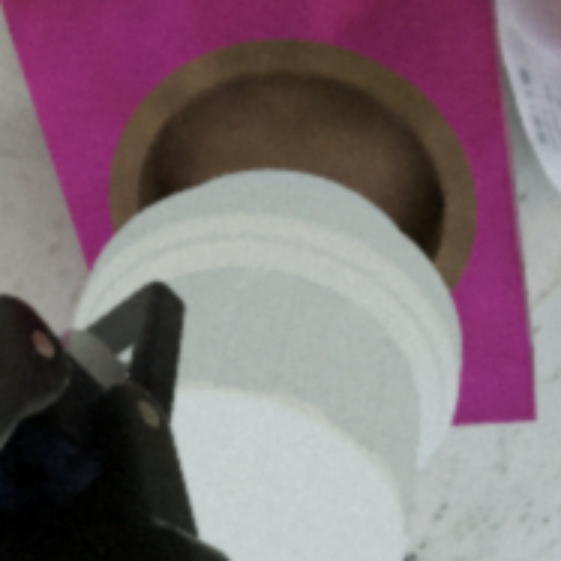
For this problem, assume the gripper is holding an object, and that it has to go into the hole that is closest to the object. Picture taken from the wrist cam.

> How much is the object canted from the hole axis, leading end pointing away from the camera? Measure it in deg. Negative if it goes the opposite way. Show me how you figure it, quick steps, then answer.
Leading end at [277, 294]
50 mm back along its center line: [239, 462]
If it were straight, that would be at [234, 451]
The difference has a component of 8.7 px away from the camera
At about 4.38 px/mm, that's 8.7 / 4.38 = 2.0 mm
Its tail end leans asin(2.0 / 50) = 2° that way, so its leading end points toward the camera
So: -2

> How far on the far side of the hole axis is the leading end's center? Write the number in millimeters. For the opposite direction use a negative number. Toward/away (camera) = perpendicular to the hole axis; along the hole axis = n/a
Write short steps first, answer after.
Leading end at [277, 294], hole at [286, 215]
Gap along the axis ≈ 2.3 mm
Pushed straight in, it lands at [279, 287]
Its miss has a component of 71.4 px away from the camera
Scale that way ≈ 4.26 px/mm
Offset = 71.4 / 4.26 = 16.8 mm
So: +16.8

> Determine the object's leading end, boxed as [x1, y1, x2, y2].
[139, 169, 423, 402]

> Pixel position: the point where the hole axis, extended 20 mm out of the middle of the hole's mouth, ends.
[271, 268]

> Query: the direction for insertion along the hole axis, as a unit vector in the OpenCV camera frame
[0.23, -0.57, 0.79]

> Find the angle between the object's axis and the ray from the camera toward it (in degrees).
36

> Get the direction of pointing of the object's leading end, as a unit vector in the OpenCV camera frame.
[0.22, -0.60, 0.77]
